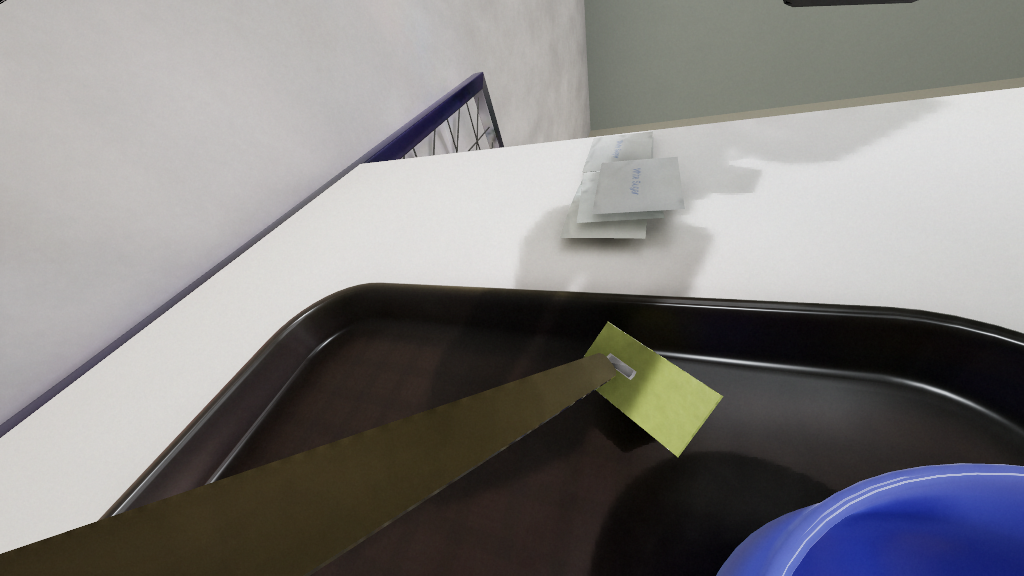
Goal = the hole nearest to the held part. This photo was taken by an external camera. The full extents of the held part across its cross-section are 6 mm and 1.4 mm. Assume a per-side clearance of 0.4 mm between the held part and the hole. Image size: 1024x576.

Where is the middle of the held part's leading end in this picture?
(608, 363)

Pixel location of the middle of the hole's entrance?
(620, 366)

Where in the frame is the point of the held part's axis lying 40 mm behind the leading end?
(509, 411)

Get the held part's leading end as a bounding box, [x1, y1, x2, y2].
[599, 352, 618, 375]

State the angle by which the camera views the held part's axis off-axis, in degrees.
18 degrees

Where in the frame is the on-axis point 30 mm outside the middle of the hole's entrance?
(585, 359)

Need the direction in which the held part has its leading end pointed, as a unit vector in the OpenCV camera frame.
[0.55, 0.08, 0.83]

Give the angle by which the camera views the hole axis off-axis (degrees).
11 degrees

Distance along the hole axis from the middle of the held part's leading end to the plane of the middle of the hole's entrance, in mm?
Can't tell exactly from nearly end-on: probably 8 to 19 mm. A side view would help.

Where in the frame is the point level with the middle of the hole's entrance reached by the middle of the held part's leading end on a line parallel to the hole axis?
(619, 366)

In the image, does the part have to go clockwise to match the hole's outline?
No.

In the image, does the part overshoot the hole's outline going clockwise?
Yes.

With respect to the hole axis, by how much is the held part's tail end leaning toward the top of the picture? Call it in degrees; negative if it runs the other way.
-10

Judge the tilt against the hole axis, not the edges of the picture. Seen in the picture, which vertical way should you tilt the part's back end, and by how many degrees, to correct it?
Up, 10°

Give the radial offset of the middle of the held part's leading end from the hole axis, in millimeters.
0.1 mm
